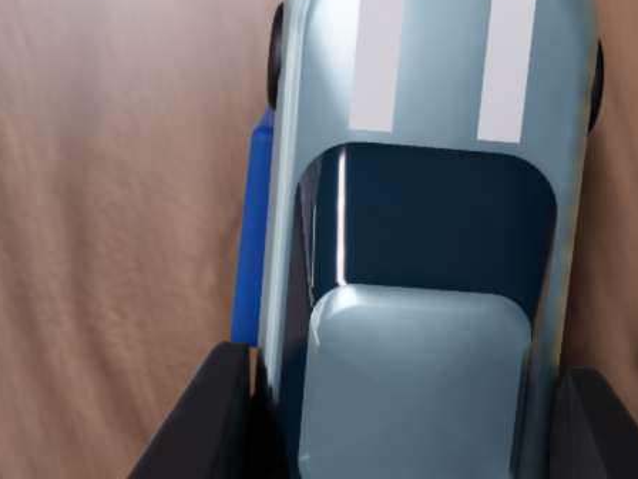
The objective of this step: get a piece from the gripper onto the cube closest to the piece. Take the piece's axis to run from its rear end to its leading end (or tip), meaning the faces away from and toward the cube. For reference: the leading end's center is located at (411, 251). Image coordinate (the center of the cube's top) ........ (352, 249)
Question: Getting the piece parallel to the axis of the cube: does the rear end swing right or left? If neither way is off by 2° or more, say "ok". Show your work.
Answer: Leading end at (411, 251)
20 mm back along its center line: (421, 327)
If it were straight, that would be at (431, 316)
The difference has a component of 11.9 px left
At about 11.31 px/mm, that's 11.9 / 11.31 = 1.1 mm
Its rear end leans asin(1.1 / 20) = 3° that way, so its leading end points right
=> Right
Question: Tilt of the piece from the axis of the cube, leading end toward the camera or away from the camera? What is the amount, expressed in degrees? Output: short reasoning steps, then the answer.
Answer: If it were straight, the piece would be seen about 17° from end-on
It's seen about 19° from end-on
Its rear end leans 19 - 17 = 2° away from the camera, so its leading end points toward the camera
=> Toward, 2°
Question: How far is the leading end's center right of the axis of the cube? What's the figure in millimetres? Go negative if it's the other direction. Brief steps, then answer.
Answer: Leading end at (411, 251), cube at (352, 249)
Gap along the axis ≈ 2.5 mm
Pushed straight on, it lands at (409, 244)
Its miss has a component of 56.5 px right
Scale that way ≈ 8.89 px/mm
Offset = 56.5 / 8.89 = 6.4 mm
=> 6.4
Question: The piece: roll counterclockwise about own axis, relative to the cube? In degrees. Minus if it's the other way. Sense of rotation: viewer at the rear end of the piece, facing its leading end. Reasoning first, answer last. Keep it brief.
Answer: Across its leading end, its midline runs from (263, 239) to (556, 262)
Matched to the cube, that would run from (264, 236) to (555, 265)
So it's rolled about 1° counterclockwise
=> 1
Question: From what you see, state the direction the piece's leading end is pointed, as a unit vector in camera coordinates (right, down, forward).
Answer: [-0.04, -0.14, 0.99]
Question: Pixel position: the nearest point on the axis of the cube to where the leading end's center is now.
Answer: (353, 256)
